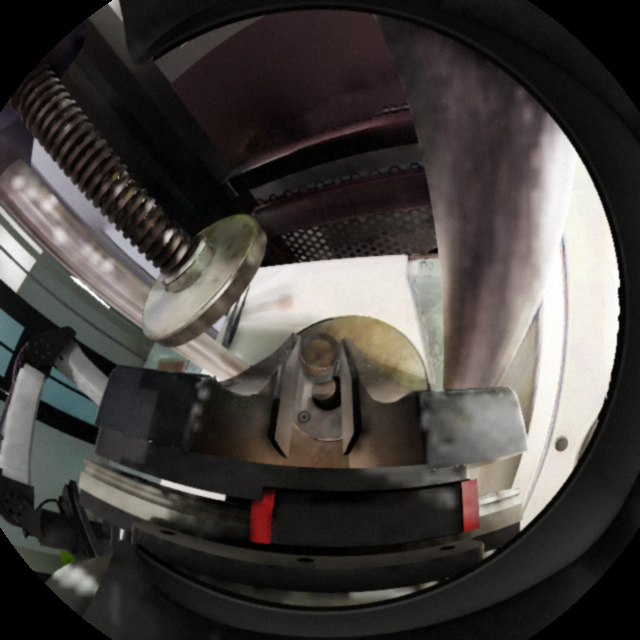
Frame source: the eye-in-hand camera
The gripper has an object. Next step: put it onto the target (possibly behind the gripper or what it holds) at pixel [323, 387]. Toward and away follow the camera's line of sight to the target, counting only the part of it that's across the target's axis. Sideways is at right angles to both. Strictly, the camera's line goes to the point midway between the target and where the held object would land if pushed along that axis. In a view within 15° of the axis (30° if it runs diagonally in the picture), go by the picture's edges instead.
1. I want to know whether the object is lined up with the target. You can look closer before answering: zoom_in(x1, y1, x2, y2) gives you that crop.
zoom_in(260, 320, 370, 430)
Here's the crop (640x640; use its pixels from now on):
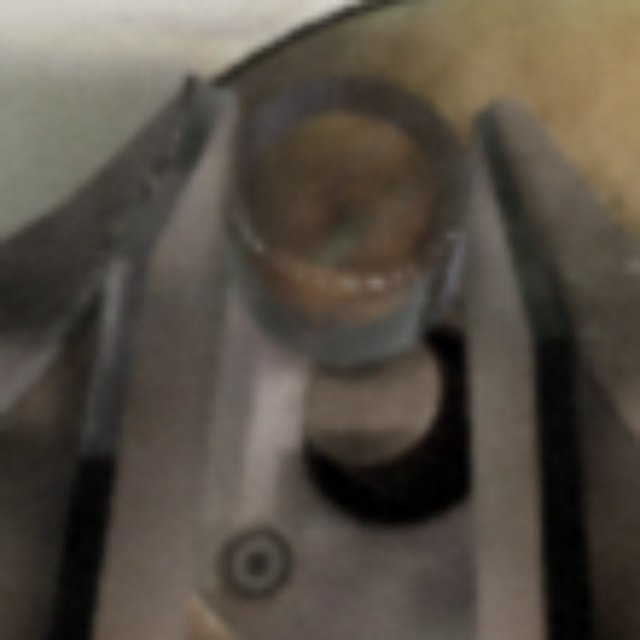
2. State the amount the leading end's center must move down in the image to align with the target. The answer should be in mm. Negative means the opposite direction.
9.3
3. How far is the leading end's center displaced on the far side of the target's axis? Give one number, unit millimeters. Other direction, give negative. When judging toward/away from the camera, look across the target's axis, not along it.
-3.1
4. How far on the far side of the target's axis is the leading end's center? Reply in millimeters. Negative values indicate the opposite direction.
-3.1
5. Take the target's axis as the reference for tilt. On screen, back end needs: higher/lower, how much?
Lower, 18.3°
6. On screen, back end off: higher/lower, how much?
Higher, 18.3°
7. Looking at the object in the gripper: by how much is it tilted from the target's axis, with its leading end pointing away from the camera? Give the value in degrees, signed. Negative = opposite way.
17.1
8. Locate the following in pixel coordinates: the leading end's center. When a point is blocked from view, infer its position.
(341, 256)
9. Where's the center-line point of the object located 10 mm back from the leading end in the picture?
(343, 211)
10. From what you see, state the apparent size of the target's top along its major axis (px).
154
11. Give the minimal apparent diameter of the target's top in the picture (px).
131
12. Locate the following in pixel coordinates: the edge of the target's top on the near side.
(419, 439)
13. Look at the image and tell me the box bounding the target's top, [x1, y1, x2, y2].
[298, 322, 441, 466]
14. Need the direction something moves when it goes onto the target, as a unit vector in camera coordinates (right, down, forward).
[0.40, 0.53, 0.75]
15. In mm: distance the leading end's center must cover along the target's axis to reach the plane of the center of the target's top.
28.0 mm
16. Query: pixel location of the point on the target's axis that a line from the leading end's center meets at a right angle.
(263, 307)
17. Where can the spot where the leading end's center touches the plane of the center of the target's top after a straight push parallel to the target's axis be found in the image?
(437, 350)
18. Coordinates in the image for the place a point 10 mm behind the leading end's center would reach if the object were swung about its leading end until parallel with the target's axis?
(300, 216)
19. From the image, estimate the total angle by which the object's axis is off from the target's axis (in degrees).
24.9
